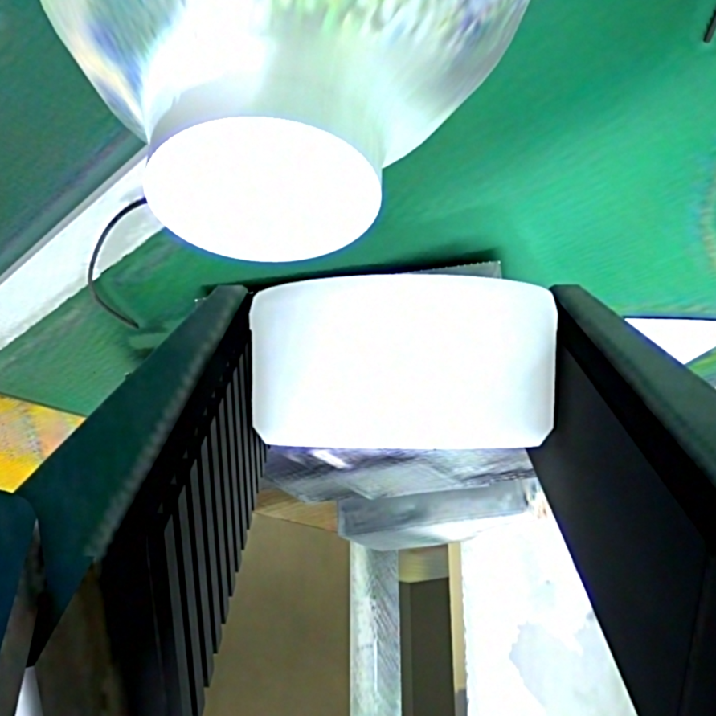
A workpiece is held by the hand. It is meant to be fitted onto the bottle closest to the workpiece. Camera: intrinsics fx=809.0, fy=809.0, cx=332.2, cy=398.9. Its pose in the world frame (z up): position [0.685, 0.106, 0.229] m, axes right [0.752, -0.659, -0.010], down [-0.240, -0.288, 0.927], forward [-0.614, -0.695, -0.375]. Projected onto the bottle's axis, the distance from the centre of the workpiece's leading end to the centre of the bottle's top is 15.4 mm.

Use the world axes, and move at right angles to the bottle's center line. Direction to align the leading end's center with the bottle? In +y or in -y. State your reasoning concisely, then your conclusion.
Move right ≈ -17.1 mm, along [0.75, -0.67, 0.00]
Move away from the camera ≈ 1.4 mm, along [-0.67, -0.75, 0.00]
y: -17.1 × -0.67 + 1.4 × -0.75 = 10.4 mm
Answer: +y
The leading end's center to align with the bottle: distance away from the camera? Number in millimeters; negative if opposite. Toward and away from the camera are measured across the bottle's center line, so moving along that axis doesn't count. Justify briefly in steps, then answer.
Leading end at (401, 300), bottle at (263, 198)
Gap along the axis ≈ 15.4 mm
Pushed straight on, it lands at (398, 193)
Its miss has a component of 6.8 px toward the camera
Scale that way ≈ 4.78 px/mm
Offset = 6.8 / 4.78 = 1.4 mm
Answer: 1.4
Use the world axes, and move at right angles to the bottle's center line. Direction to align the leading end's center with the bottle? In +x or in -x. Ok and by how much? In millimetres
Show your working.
Move right ≈ -17.1 mm, along [0.75, -0.67, 0.00]
Move away from the camera ≈ 1.4 mm, along [-0.67, -0.75, 0.00]
x: -17.1 × 0.75 + 1.4 × -0.67 = -13.8 mm
Answer: -x, 13.8 mm
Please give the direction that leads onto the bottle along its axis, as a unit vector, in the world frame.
[0.00, 0.00, -1.00]
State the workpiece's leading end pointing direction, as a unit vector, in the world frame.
[0.23, 0.27, -0.94]
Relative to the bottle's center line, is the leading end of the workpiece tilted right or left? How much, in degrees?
0 degrees
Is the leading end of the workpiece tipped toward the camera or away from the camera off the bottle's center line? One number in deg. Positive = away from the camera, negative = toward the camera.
-21
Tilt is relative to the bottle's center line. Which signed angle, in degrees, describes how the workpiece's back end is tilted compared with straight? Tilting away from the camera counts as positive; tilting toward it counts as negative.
+21°
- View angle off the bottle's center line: 54 degrees
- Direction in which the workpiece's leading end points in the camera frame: [0.01, -1.00, 0.03]
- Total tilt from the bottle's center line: 21 degrees
